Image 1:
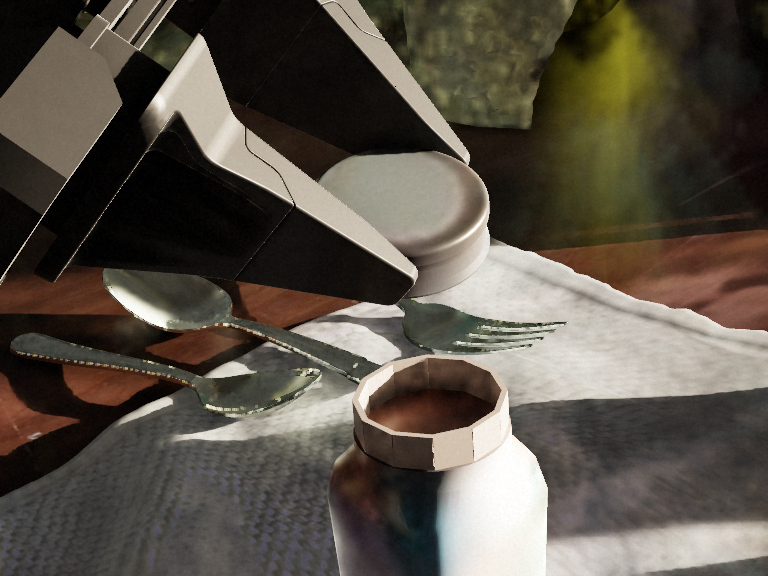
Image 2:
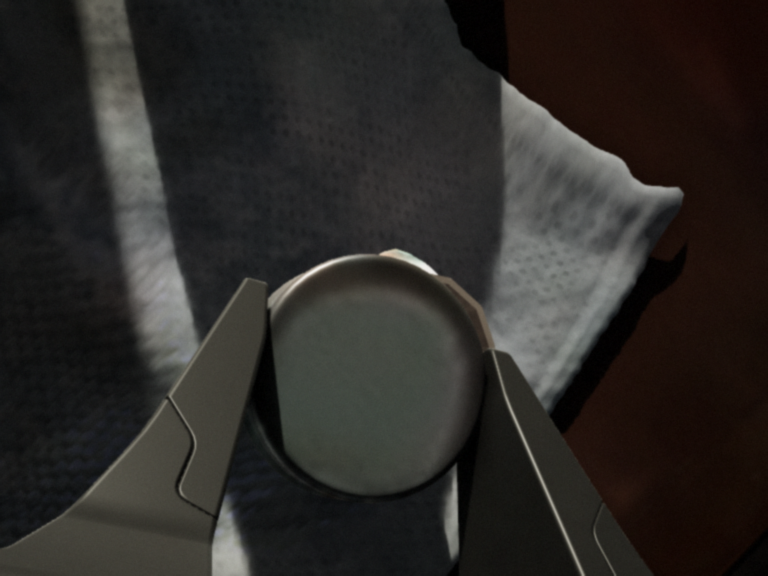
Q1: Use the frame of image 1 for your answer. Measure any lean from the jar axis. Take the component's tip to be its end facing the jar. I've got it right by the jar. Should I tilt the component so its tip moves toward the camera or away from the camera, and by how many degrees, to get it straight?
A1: Tip toward the camera, 11°
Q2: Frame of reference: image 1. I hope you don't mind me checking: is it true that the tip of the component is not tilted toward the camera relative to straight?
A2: Yes
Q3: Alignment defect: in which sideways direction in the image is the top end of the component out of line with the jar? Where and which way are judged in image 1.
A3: Right
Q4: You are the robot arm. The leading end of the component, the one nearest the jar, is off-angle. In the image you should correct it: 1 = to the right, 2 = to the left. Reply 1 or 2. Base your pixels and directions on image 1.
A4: 1
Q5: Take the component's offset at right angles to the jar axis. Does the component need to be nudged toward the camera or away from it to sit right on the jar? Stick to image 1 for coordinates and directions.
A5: Toward it
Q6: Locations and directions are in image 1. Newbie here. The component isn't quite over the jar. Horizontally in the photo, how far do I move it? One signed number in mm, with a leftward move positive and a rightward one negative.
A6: -4.6 mm
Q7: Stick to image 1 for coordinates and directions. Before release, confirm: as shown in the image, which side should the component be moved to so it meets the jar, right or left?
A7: Right
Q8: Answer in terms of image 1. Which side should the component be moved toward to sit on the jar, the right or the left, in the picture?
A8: right
